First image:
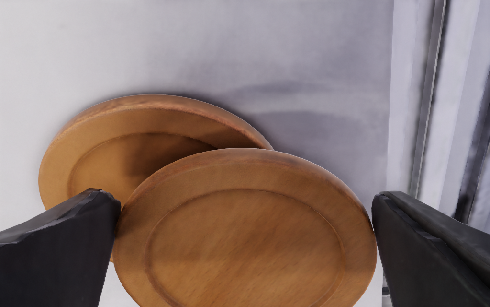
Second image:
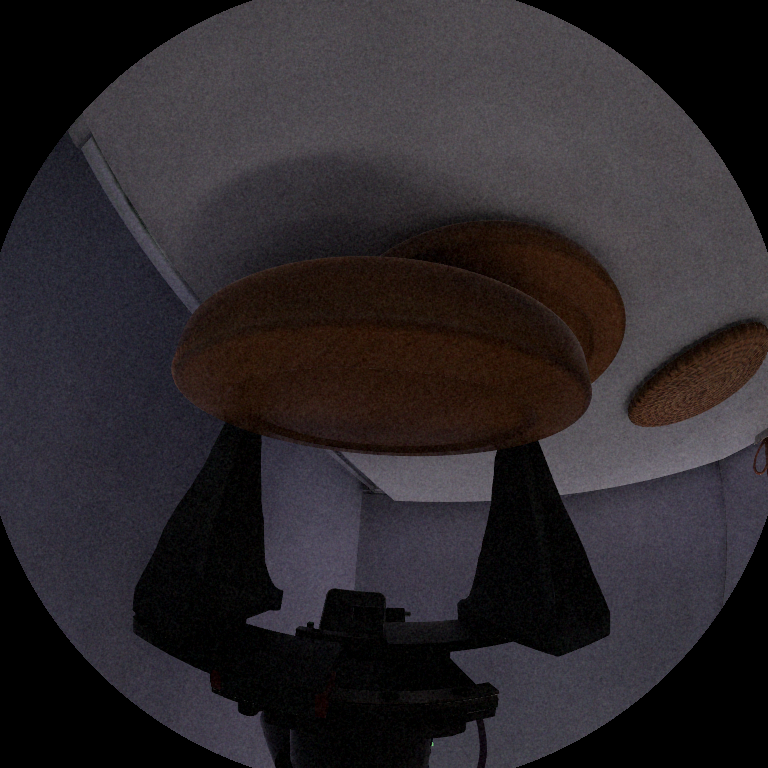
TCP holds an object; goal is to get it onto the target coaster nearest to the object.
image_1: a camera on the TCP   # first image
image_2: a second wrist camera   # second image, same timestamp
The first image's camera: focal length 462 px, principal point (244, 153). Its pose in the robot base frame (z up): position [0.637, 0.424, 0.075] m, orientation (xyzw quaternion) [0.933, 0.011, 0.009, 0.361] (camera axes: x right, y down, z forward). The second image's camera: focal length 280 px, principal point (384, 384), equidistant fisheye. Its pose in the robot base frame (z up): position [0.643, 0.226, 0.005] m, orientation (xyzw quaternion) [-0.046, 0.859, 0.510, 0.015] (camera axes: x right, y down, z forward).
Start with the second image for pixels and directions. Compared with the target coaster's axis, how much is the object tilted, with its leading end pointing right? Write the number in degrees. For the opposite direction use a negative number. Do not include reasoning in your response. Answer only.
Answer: 1
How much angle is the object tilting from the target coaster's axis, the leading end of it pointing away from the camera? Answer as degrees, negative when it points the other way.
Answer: -7
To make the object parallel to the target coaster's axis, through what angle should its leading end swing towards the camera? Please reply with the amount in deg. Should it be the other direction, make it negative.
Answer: -7
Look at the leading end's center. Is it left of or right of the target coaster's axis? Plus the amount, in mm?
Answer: 27 mm left
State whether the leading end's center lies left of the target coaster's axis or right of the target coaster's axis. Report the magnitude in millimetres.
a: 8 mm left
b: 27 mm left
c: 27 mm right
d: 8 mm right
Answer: b
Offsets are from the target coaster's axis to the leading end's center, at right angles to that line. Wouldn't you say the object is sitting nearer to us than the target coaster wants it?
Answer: Yes
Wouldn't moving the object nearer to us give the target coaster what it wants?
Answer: No
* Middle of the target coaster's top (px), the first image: (165, 205)
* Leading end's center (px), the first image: (244, 251)
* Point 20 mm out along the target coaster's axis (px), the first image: (158, 249)
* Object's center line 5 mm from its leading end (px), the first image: (244, 262)
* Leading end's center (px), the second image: (381, 400)
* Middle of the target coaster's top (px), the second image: (482, 370)
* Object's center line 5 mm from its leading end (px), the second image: (380, 421)
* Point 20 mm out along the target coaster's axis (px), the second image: (489, 433)
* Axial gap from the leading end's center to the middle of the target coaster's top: 16 mm
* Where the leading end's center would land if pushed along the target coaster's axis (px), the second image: (386, 347)
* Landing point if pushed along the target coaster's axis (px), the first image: (244, 217)
